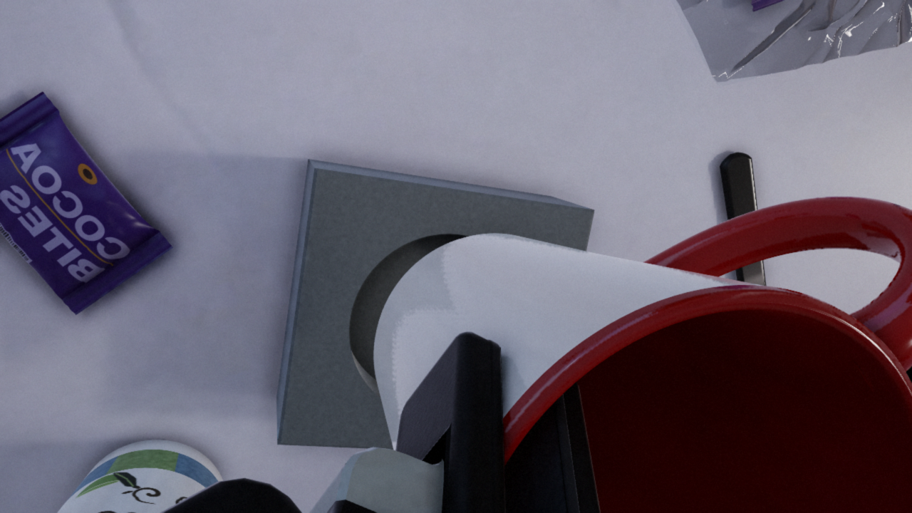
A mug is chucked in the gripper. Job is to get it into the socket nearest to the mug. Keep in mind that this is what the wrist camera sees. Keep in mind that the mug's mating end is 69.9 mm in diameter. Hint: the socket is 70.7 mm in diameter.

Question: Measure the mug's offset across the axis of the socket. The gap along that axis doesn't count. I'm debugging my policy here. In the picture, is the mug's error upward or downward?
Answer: Upward

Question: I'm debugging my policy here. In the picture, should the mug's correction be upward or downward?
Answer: Downward

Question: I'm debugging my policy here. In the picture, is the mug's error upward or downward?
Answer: Upward

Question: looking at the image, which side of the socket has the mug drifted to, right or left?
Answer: left

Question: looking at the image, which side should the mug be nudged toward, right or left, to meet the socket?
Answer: right

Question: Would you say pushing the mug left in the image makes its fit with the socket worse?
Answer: Yes

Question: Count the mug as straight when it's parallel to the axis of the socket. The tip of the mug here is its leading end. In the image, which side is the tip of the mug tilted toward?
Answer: Left
